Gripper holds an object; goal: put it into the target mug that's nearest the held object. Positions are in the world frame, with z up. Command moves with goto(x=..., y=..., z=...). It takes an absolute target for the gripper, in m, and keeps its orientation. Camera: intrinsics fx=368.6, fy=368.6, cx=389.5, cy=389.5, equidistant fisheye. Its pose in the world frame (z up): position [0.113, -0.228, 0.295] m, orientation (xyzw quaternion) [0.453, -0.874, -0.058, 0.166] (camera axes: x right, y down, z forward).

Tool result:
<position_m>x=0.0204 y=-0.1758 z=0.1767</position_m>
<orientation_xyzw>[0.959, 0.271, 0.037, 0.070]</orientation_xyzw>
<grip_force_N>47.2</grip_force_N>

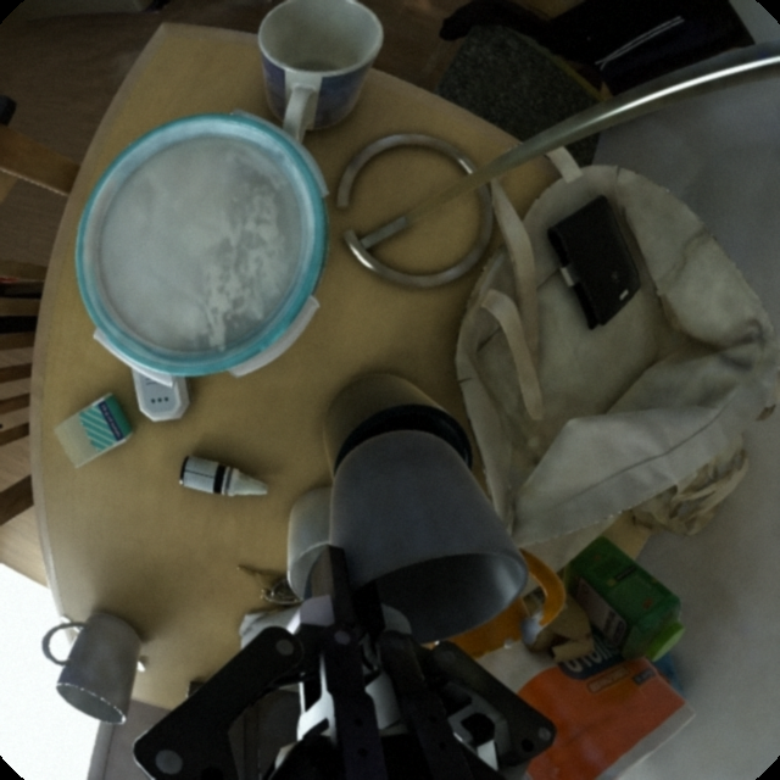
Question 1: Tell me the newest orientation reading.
[0.959, 0.271, 0.037, 0.070]
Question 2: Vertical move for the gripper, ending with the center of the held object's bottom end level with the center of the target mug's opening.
goto(x=0.0204, y=-0.1758, z=0.1564)
